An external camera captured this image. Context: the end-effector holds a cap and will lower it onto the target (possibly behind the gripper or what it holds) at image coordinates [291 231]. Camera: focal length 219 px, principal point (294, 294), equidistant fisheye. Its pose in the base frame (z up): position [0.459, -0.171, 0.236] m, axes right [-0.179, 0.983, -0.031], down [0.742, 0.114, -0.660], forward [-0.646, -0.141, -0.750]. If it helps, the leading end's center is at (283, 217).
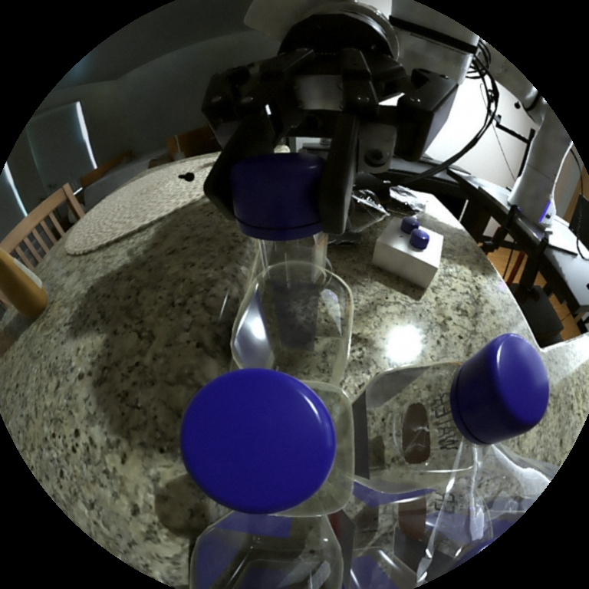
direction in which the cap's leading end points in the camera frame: [0.02, 0.70, 0.71]
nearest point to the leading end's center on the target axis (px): (291, 214)
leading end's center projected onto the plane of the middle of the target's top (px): (284, 235)
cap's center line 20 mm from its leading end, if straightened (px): (279, 158)
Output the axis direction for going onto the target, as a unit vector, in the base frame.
[0.00, 0.00, -1.00]
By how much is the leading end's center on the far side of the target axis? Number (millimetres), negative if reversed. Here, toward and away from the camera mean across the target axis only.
-2
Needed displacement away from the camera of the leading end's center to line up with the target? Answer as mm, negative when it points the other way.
2
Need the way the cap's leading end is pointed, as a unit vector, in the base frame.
[0.06, 0.00, -1.00]
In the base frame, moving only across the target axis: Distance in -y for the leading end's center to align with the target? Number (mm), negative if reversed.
-2
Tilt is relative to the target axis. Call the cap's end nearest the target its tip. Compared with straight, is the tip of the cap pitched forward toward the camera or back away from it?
The tip is pitched forward toward the camera.
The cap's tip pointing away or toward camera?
toward
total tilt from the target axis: 3°
